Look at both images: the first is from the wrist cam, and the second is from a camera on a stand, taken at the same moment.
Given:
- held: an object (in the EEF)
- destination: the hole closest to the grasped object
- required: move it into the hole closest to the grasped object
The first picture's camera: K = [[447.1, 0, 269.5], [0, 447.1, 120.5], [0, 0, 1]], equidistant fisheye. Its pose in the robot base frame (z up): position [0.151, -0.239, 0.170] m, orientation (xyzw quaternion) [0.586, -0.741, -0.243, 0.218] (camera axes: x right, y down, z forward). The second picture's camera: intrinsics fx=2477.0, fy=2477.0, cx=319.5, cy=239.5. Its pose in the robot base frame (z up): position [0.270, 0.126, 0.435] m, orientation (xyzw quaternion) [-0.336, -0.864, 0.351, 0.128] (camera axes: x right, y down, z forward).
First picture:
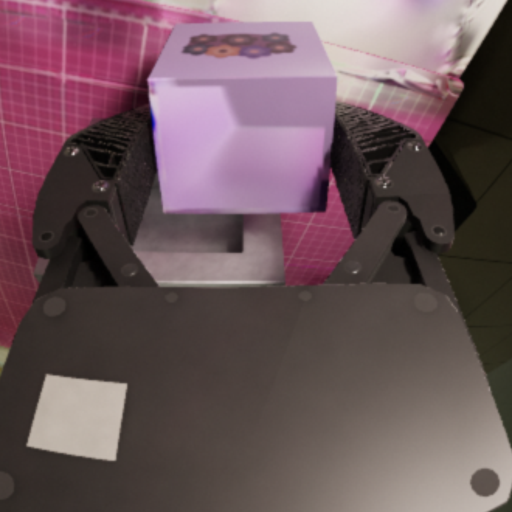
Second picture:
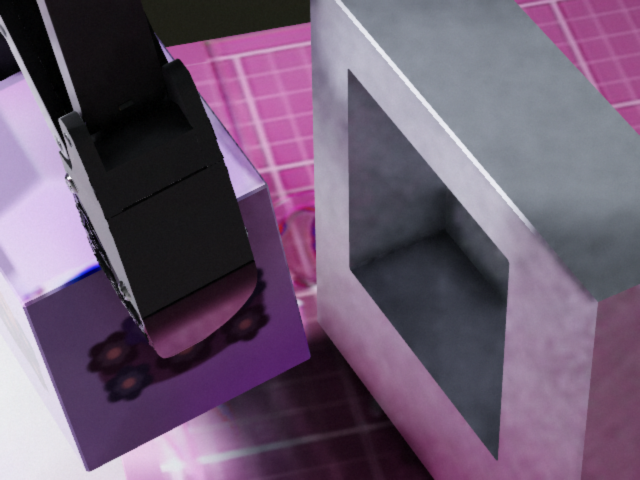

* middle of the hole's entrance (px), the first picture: [175, 199]
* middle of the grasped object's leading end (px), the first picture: [244, 169]
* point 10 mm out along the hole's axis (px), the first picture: [173, 186]
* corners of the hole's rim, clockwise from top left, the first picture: [123, 156], [243, 155], [243, 252], [98, 249]
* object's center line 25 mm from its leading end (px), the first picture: [243, 122]
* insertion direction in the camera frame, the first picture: [-0.02, 0.79, 0.62]
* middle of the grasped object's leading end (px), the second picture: [227, 184]
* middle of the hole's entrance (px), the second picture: [423, 265]
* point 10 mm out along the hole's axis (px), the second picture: [386, 280]
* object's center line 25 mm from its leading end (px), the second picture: [134, 232]
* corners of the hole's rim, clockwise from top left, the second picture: [347, 66], [509, 261], [497, 462], [349, 268]
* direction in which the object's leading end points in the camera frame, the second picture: [0.86, -0.46, 0.21]
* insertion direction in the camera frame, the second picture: [0.88, -0.35, 0.32]
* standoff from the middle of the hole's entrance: 0.0319 m
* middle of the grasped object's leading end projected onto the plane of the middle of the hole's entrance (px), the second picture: [345, 138]
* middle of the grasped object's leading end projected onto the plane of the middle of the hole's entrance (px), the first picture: [246, 213]
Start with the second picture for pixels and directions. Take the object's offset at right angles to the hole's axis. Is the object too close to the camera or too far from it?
Too far
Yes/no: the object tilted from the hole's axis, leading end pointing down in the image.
no
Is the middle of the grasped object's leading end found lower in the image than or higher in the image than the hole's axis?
higher
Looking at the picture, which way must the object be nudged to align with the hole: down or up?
Down
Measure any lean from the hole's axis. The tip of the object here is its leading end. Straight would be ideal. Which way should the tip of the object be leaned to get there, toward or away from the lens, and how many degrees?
Away from the lens, 6°
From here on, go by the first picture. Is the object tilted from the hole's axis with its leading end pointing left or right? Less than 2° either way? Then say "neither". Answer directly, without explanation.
neither
